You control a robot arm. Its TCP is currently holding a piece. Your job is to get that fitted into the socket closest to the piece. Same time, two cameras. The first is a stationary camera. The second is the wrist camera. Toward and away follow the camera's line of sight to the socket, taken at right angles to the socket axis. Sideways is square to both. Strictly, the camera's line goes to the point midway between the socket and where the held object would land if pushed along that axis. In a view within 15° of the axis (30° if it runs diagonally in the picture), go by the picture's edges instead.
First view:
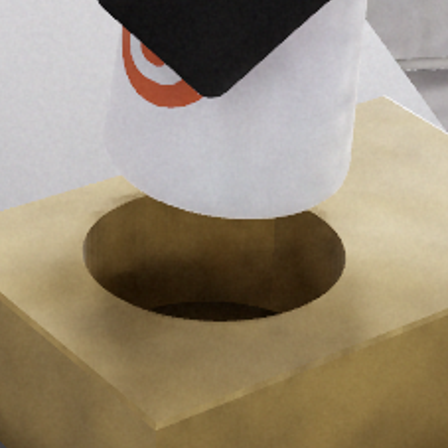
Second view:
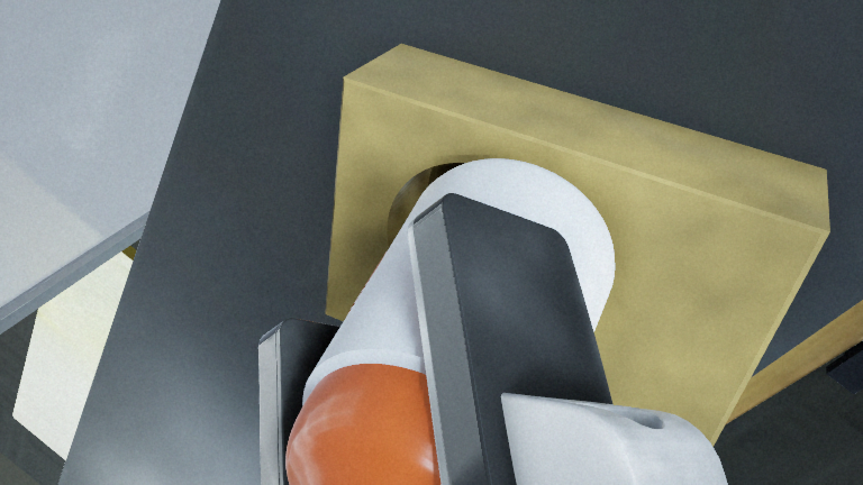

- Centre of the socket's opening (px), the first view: (215, 251)
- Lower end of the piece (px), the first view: (225, 163)
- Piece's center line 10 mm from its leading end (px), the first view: (233, 101)
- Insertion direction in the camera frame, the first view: [-0.10, 0.85, 0.52]
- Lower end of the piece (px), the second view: (512, 245)
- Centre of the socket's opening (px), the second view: (473, 253)
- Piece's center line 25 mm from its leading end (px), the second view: (465, 339)
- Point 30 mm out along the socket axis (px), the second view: (404, 345)
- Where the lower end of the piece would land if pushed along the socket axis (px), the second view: (525, 226)
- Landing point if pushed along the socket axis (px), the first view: (223, 207)

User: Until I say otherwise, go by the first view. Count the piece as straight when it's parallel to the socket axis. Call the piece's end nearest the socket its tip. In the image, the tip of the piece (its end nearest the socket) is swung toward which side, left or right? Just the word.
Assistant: left

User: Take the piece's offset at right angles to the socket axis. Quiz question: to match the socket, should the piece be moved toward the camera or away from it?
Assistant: Toward it

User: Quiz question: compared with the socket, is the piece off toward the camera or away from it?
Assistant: Away from it

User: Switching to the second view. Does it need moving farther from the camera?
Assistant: Yes.

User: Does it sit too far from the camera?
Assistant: No.
